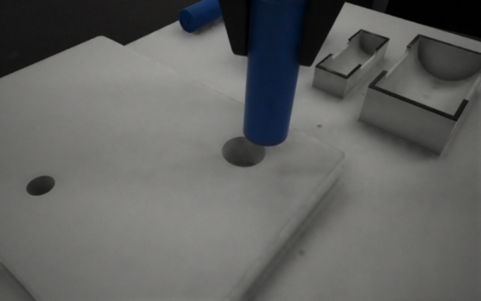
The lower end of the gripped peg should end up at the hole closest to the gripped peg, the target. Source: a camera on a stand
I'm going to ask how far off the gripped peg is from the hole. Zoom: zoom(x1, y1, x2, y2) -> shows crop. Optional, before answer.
zoom(150, 0, 430, 280)
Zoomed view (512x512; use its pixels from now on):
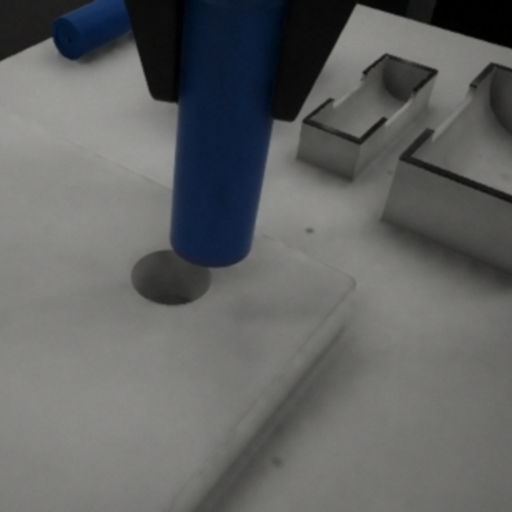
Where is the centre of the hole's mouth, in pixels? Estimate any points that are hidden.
[171, 275]
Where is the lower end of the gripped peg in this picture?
[210, 241]
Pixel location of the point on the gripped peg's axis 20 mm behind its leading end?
[219, 155]
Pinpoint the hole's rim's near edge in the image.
[168, 304]
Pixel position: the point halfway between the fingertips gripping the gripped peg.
[236, 104]
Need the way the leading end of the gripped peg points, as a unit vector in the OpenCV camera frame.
[-0.03, 0.72, 0.70]
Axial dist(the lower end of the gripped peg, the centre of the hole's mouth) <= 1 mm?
No
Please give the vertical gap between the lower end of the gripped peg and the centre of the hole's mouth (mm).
13
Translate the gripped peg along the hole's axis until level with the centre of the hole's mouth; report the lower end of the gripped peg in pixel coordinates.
[206, 288]
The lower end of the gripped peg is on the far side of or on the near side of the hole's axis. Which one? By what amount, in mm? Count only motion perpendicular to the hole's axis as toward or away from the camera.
3 mm to the near side
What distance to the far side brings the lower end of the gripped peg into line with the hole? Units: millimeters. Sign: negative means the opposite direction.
3
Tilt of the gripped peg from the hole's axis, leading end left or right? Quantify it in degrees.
1° left
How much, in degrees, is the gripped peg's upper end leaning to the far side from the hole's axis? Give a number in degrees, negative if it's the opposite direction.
-1
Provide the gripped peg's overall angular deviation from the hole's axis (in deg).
1
